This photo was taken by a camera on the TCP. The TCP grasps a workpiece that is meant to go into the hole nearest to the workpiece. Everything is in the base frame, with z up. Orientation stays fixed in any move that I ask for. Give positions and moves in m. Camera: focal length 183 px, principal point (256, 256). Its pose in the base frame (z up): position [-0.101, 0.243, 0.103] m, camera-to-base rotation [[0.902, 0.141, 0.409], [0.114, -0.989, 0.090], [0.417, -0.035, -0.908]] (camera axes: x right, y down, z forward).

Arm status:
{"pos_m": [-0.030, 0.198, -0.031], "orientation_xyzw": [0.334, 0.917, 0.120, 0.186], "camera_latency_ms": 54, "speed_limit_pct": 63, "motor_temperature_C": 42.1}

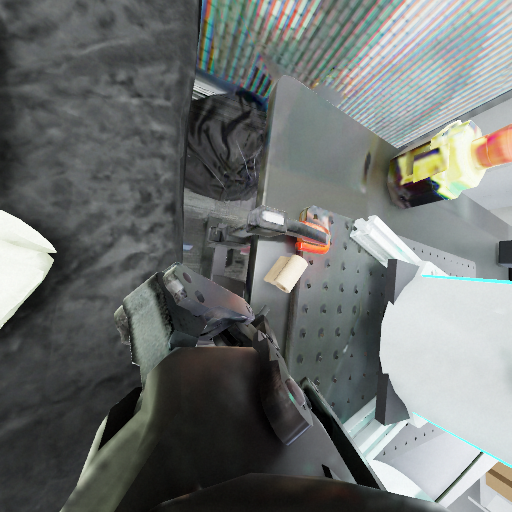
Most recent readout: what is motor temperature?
42.1 C
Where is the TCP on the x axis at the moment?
-0.030
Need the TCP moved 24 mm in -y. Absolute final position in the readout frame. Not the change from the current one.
[-0.030, 0.174, -0.031]
